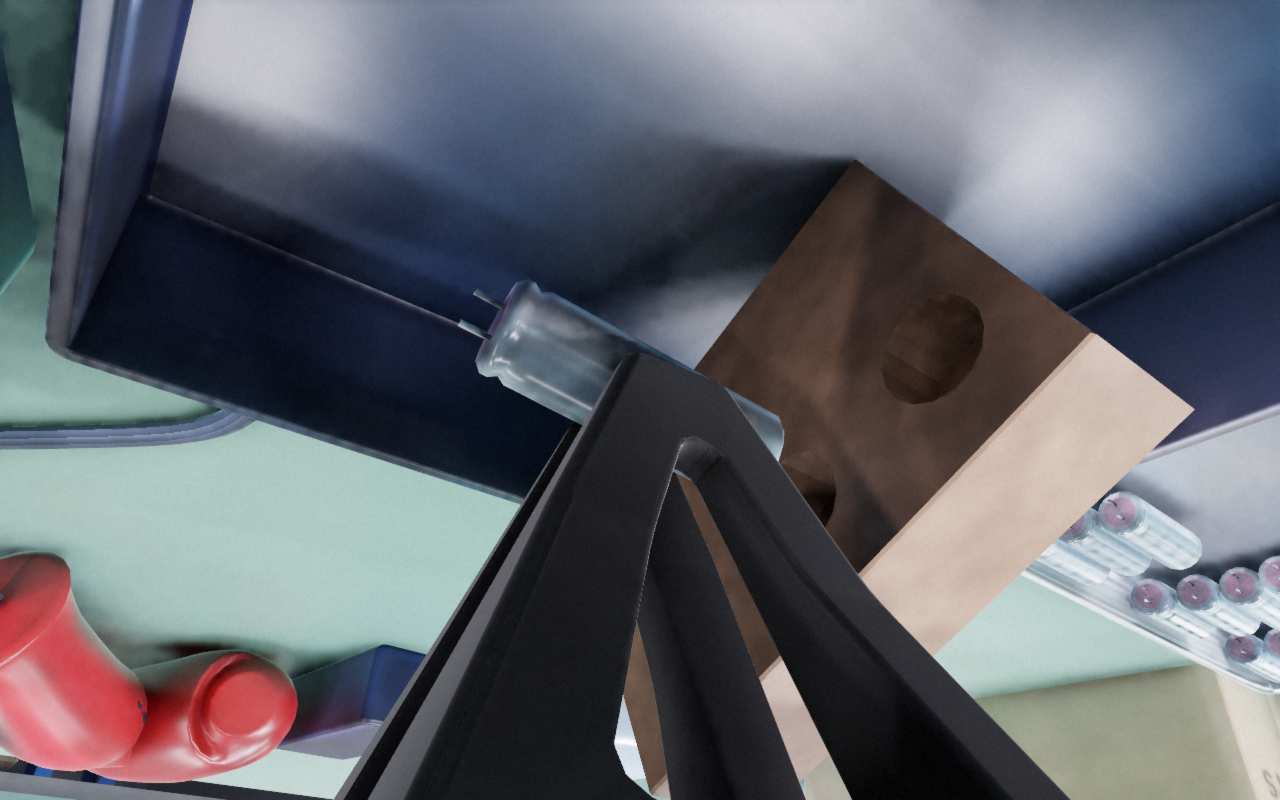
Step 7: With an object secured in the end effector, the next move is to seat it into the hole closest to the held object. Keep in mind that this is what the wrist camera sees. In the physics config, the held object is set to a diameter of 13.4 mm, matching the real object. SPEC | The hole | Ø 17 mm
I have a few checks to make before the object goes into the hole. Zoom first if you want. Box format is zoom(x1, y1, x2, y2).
zoom(500, 170, 1130, 800)
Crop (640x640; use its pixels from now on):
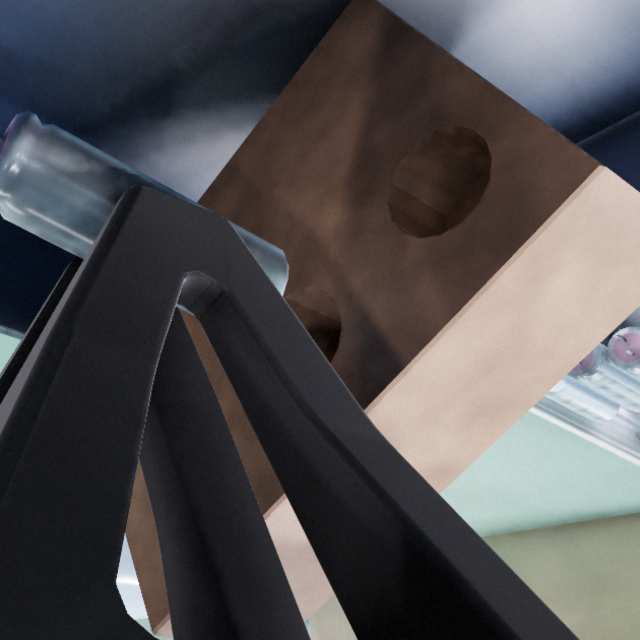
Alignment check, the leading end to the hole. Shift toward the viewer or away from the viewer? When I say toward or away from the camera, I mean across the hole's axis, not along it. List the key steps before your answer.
Leading end at [261, 294], hole at [298, 338]
Gap along the axis ≈ 16.6 mm
Pushed straight in, it lands at [343, 331]
Its miss has a component of 38.7 px toward the viewer
Scale that way ≈ 4.63 px/mm
Offset = 38.7 / 4.63 = 8.4 mm
=> Away
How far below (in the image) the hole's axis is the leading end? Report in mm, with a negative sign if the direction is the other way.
-3.6
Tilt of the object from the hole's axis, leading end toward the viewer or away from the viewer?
Toward
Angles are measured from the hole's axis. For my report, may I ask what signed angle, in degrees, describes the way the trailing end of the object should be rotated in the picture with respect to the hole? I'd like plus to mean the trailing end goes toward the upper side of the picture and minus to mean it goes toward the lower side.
-3°
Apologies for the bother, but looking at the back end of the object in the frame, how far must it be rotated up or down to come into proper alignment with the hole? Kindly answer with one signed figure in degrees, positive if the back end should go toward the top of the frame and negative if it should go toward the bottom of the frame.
-3°
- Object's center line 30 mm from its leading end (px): [70, 193]
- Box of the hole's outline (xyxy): [259, 286, 341, 392]
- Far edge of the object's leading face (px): [243, 288]
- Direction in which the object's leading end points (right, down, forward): [0.85, 0.45, 0.26]
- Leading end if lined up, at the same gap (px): [218, 303]
